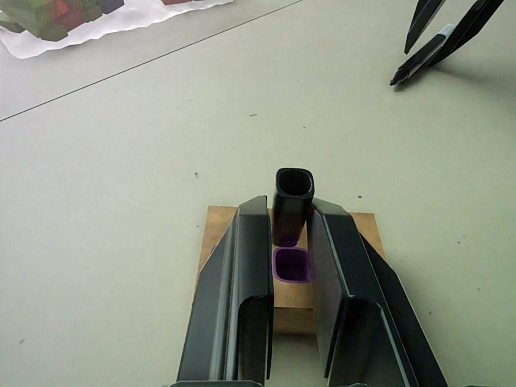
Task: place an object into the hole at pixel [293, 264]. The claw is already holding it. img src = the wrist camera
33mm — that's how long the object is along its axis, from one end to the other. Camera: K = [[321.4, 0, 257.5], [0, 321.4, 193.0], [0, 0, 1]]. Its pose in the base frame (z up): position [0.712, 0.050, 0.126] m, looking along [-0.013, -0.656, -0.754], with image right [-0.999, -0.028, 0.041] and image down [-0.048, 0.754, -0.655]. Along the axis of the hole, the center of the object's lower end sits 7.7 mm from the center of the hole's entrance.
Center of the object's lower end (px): (283, 235)
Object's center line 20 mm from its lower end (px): (290, 206)
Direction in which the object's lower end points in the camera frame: [-0.03, 0.56, 0.83]
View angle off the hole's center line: 30°
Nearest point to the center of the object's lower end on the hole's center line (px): (295, 253)
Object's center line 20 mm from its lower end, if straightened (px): (290, 200)
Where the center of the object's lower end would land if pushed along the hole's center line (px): (281, 247)

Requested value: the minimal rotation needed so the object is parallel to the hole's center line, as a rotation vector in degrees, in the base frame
[7, -1, 0]

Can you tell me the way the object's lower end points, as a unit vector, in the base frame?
[-0.01, -0.12, -0.99]

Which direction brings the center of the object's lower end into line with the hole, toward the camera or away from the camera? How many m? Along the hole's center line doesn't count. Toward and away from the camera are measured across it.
Toward, 0.0061 m

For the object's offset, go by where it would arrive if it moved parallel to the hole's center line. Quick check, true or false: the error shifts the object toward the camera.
False

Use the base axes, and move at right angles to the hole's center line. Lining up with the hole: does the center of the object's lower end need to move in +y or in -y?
+y

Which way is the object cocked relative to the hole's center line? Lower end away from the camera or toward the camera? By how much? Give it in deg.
Away, 7°

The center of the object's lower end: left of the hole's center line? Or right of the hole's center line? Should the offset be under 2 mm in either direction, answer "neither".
Left

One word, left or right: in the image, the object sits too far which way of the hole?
left
